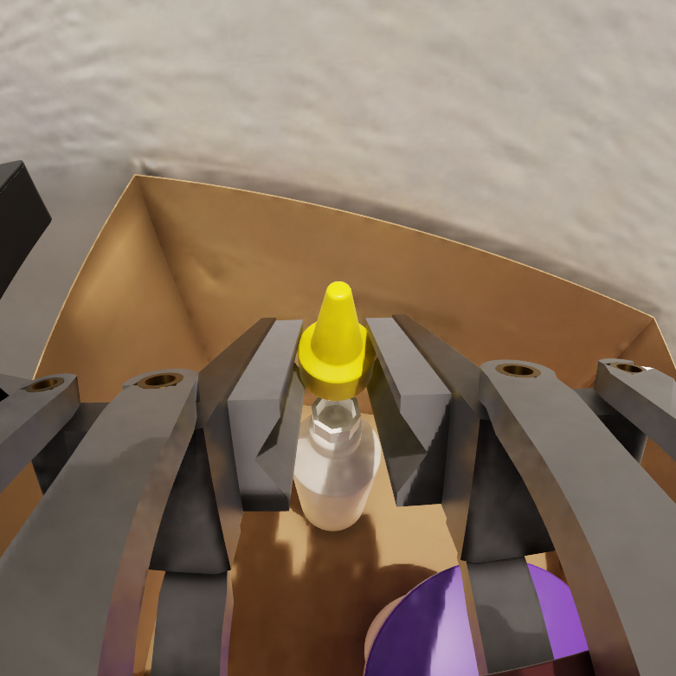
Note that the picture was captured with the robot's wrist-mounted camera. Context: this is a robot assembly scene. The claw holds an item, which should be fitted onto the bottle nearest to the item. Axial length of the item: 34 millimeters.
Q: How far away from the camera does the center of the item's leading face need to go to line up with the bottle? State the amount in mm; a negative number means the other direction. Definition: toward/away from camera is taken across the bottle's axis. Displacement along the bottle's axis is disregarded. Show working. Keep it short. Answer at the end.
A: Leading end at (335, 369), bottle at (335, 410)
Gap along the axis ≈ 17.5 mm
Pushed straight on, it lands at (335, 398)
Its miss has a component of 12.8 px further from the camera
Scale that way ≈ 2.92 px/mm
Offset = 12.8 / 2.92 = 4.4 mm
Answer: -4.4
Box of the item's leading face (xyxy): [299, 339, 371, 402]
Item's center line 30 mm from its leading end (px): (338, 300)
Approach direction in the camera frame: [-0.06, 0.47, 0.88]
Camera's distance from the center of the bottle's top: 13.3 cm
